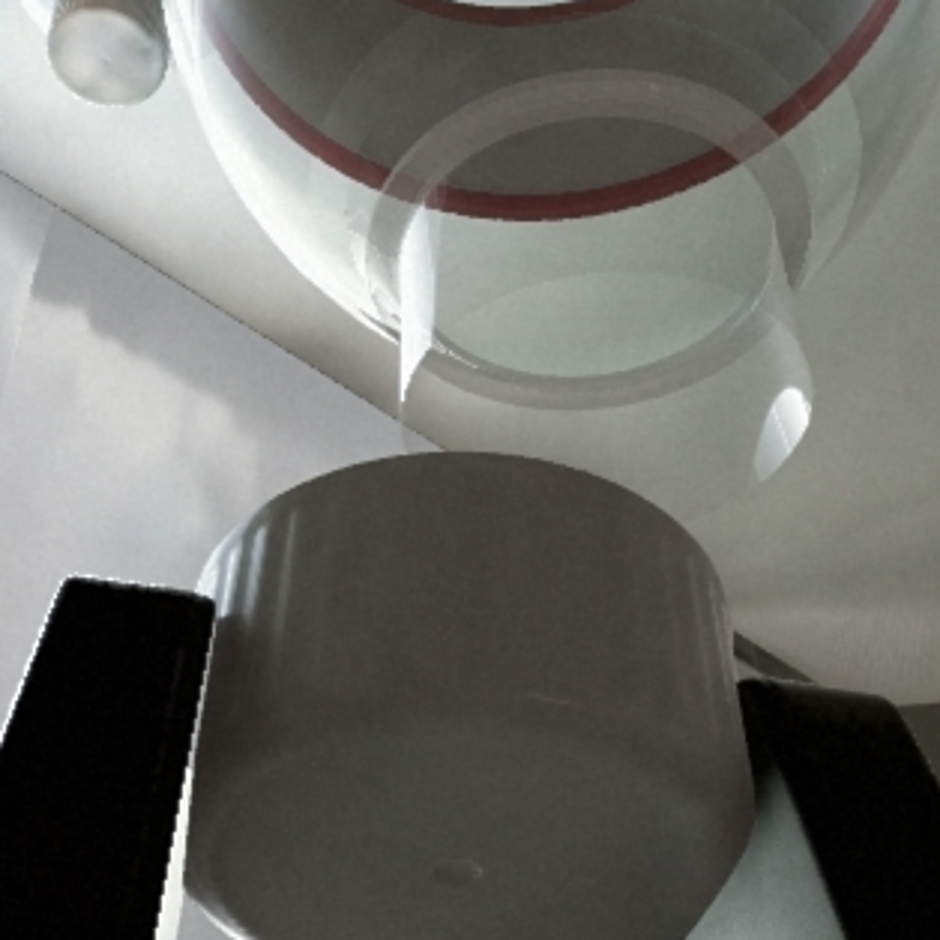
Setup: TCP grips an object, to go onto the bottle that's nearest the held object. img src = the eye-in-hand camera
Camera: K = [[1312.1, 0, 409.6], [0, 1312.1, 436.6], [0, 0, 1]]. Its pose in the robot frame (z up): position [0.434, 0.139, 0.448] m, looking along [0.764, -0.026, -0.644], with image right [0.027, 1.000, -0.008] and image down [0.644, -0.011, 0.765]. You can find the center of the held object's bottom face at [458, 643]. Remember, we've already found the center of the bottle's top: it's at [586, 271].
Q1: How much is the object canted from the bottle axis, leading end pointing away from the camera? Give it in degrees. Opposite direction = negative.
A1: 7
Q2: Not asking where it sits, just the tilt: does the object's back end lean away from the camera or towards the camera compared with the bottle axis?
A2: Towards
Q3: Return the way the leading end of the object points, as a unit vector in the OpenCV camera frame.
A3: [0.03, -0.68, 0.73]
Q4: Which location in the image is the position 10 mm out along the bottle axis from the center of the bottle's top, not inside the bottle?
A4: [600, 385]
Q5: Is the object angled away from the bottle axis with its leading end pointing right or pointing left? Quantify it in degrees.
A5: 0°
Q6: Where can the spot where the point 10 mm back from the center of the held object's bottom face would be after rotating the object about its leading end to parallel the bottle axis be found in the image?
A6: [461, 829]
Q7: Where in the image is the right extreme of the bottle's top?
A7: [815, 253]
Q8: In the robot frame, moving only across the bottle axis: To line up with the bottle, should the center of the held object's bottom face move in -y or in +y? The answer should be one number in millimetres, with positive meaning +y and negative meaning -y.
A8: 9
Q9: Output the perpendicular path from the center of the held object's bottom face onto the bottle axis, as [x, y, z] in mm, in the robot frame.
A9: [-0.6, 8.7, 0.0]
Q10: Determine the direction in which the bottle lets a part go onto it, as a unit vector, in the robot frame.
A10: [0.00, 0.00, -1.00]
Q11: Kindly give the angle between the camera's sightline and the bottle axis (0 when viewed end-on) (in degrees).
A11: 43°
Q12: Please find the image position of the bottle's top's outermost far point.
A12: [588, 416]
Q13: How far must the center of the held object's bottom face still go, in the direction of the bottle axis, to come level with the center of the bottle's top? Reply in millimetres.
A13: 27 mm
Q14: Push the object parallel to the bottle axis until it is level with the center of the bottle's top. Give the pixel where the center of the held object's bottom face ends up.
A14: [451, 279]
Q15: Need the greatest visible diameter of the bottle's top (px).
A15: 453 px
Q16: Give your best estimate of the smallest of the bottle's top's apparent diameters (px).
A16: 329 px
